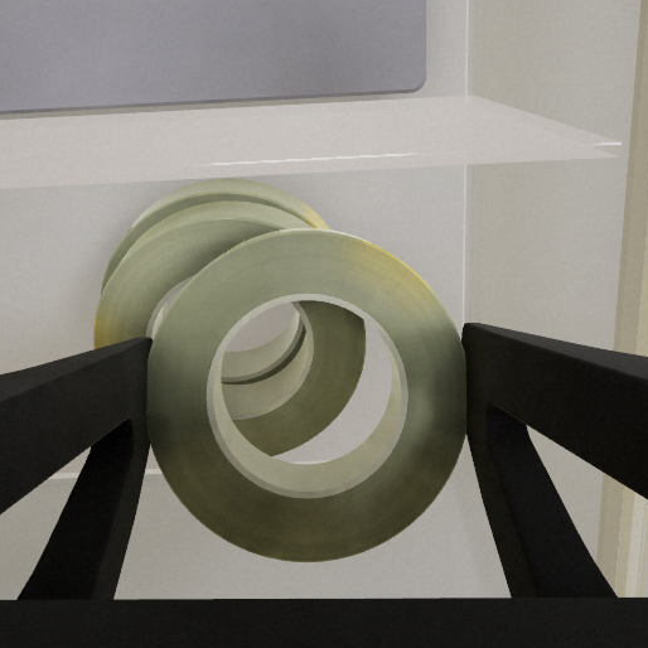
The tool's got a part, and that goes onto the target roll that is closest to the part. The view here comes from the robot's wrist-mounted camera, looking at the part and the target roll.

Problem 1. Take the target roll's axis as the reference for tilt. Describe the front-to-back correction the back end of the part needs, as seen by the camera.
Leaning away from the camera
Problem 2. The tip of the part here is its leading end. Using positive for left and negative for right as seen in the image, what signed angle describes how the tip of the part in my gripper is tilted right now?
-2°
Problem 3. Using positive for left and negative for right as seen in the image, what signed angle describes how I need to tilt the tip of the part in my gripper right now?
2°
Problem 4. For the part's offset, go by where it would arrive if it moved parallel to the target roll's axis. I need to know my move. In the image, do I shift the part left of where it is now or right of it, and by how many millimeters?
Left of it, 14 mm
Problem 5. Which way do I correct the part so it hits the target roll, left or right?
left
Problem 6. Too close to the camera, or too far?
Too close.
